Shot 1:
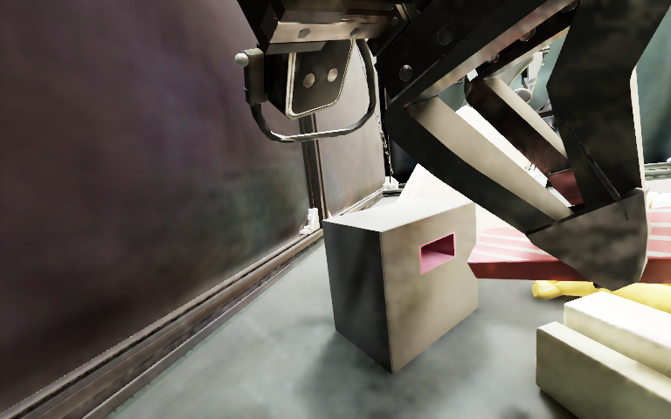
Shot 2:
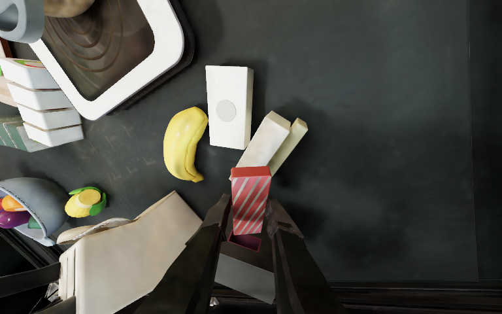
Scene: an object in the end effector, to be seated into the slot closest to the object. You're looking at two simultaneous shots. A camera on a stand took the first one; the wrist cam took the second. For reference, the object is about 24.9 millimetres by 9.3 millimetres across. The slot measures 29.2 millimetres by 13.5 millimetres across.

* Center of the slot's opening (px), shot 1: (438, 251)
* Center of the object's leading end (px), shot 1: (478, 252)
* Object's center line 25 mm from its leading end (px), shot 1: (545, 249)
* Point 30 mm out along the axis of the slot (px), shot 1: (501, 266)
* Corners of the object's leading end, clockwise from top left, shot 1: (482, 228), (491, 243), (474, 279), (465, 262)
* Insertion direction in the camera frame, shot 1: [-0.57, -0.07, 0.82]
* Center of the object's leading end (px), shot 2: (247, 229)
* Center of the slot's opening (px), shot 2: (244, 240)
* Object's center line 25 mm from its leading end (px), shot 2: (248, 214)
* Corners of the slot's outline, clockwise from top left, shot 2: (233, 230), (260, 239), (257, 251), (228, 241)
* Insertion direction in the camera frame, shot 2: [-0.16, 0.89, 0.43]
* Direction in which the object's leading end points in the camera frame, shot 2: [-0.05, 0.77, 0.64]
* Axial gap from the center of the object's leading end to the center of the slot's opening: 20.9 mm
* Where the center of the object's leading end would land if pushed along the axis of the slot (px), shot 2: (243, 243)
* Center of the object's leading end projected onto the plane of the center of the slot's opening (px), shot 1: (437, 244)
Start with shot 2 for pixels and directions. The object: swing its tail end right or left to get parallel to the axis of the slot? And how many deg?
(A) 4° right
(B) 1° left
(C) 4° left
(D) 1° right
A
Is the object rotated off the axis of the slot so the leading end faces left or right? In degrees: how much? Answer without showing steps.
Right, 4°
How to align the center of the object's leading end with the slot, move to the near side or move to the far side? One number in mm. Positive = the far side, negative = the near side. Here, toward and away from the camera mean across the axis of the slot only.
4.3
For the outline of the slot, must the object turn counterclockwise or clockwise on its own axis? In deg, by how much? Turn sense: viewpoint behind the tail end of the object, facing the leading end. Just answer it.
Clockwise, 23°
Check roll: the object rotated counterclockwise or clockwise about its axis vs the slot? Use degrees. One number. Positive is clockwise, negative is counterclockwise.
-23
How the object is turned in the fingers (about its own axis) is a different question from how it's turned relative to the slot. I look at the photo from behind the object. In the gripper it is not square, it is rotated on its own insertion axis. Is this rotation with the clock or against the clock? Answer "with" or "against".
against
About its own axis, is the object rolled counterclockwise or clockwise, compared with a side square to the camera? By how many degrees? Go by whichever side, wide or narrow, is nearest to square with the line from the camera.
Counterclockwise, 10°
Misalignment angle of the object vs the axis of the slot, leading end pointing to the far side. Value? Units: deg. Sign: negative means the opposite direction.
14
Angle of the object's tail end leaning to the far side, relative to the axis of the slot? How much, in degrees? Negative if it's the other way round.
-14
